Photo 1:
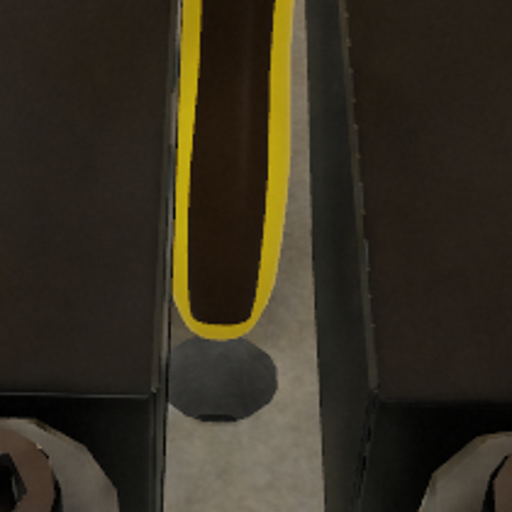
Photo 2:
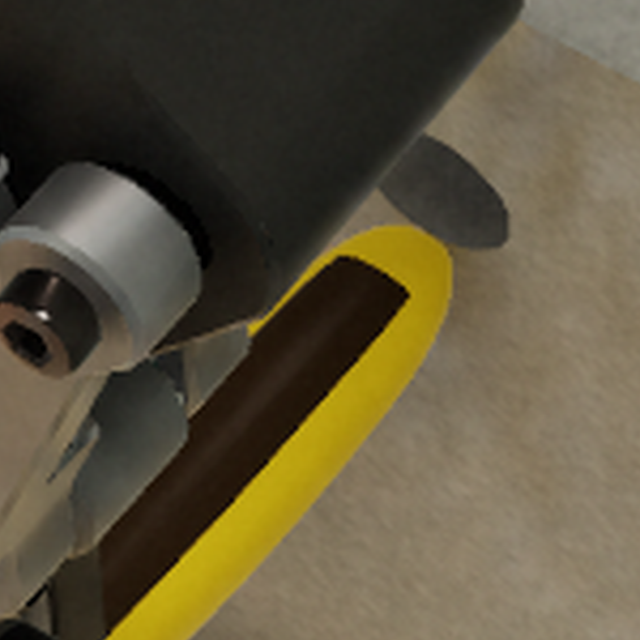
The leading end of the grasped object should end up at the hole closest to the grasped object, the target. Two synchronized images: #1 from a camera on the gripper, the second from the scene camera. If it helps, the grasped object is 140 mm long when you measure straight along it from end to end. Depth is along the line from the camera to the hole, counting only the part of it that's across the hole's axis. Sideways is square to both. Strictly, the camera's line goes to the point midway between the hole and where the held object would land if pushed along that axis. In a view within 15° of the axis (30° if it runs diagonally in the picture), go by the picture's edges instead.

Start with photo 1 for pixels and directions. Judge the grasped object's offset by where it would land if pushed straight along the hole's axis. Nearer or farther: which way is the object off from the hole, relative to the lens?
Farther
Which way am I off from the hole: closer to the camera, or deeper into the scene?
Deeper into the scene.
